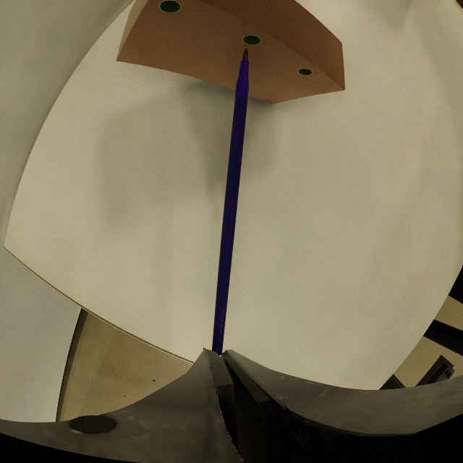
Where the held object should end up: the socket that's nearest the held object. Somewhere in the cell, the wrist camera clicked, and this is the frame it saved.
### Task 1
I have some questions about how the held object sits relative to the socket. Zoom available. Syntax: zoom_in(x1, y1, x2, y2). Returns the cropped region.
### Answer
zoom_in(190, 0, 300, 110)
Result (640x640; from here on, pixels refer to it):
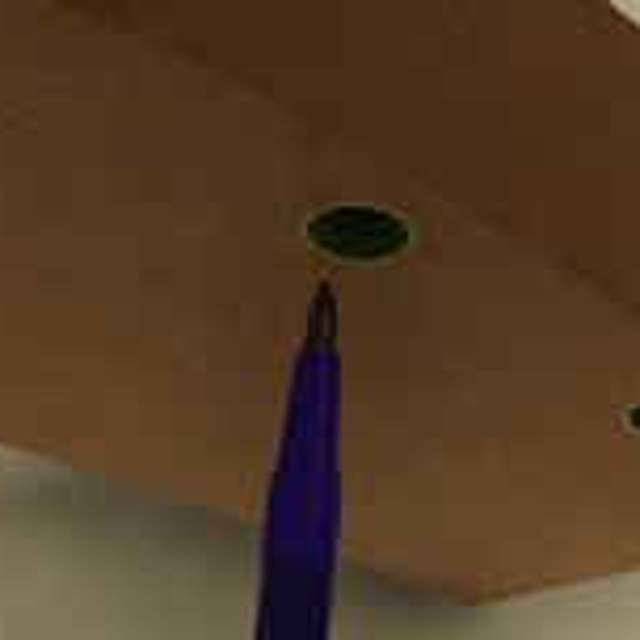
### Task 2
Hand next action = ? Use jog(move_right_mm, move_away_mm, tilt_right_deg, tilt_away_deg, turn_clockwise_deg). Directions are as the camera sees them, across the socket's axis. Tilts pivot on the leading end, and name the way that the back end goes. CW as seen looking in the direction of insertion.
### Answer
jog(1.6, -1.9, 1, 0, 0)
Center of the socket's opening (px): [357, 233]
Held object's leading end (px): [326, 284]
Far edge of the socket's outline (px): [355, 259]
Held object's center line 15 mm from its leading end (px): [303, 502]
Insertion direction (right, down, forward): [0.07, -0.98, -0.20]
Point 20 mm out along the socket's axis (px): [338, 529]
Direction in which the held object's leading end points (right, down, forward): [0.10, -0.97, -0.20]
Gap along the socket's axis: 0.0027 m
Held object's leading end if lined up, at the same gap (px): [355, 269]
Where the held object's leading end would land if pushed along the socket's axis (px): [328, 249]
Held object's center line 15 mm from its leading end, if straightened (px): [310, 503]
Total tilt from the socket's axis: 1°
